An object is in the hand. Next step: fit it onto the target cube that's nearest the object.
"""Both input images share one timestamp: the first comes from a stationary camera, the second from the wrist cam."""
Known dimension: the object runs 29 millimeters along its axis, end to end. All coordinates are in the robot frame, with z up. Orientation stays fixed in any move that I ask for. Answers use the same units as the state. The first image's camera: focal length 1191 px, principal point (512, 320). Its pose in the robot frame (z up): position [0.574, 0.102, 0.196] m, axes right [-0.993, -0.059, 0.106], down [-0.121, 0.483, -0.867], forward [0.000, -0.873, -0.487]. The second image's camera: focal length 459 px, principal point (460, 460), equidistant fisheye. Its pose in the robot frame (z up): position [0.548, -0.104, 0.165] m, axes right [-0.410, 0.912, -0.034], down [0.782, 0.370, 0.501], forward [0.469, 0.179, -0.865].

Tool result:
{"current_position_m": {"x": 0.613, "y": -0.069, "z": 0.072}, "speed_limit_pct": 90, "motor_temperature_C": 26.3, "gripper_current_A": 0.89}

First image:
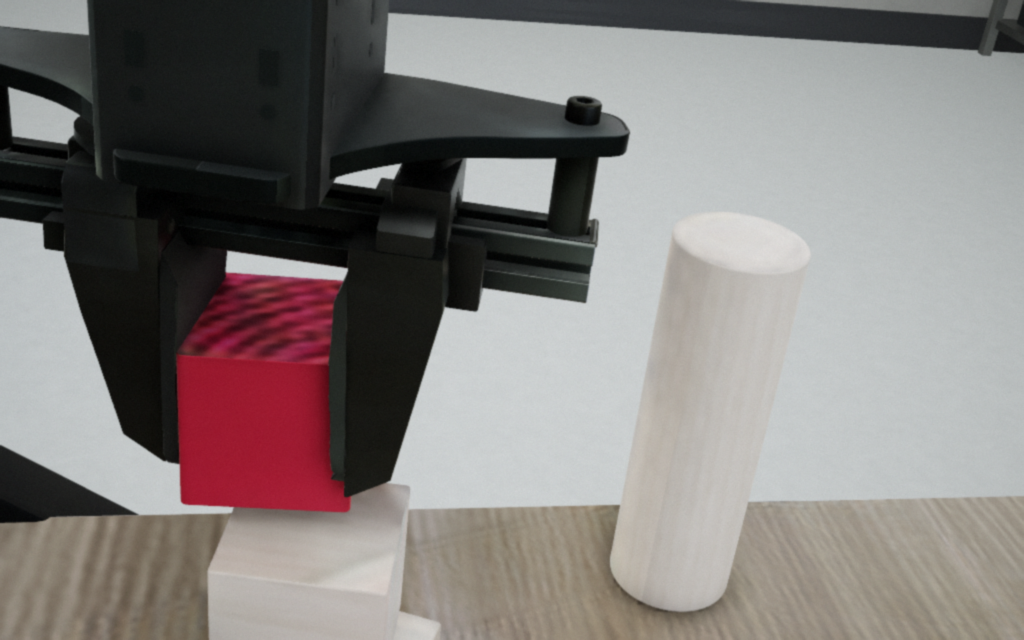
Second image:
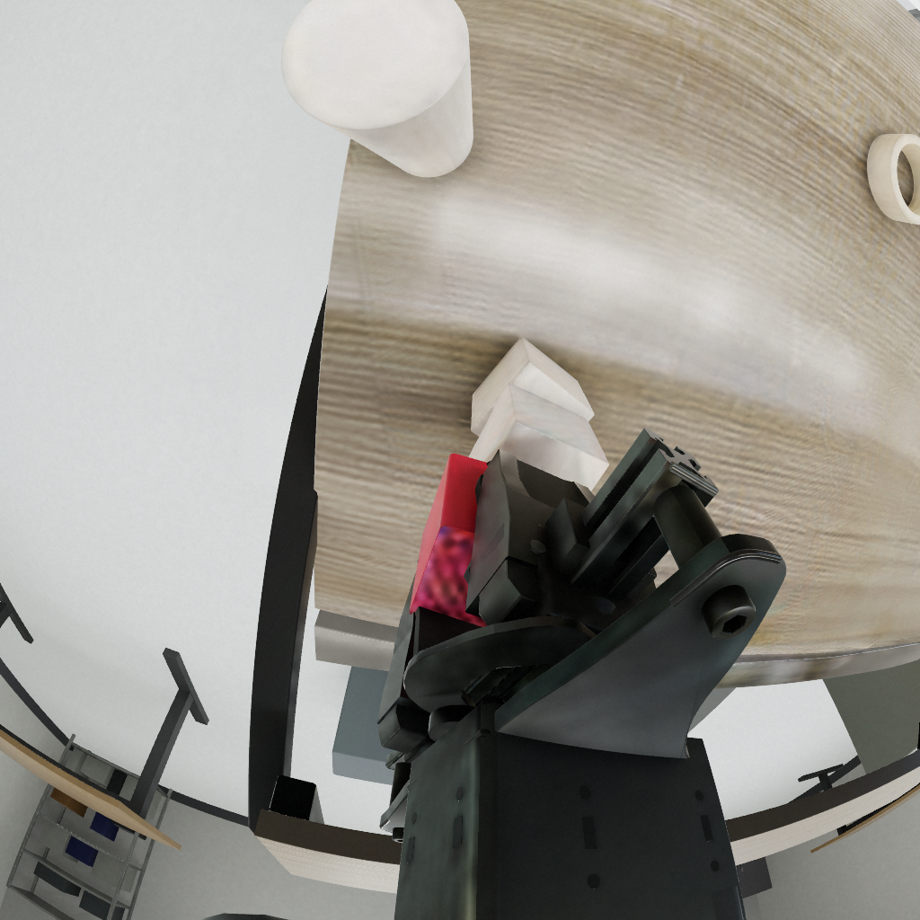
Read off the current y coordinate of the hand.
-0.069 m
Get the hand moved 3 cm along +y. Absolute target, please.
{"x": 0.613, "y": -0.039, "z": 0.072}
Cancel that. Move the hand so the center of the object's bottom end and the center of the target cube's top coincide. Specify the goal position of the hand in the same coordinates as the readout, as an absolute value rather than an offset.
{"x": 0.603, "y": -0.058, "z": 0.067}
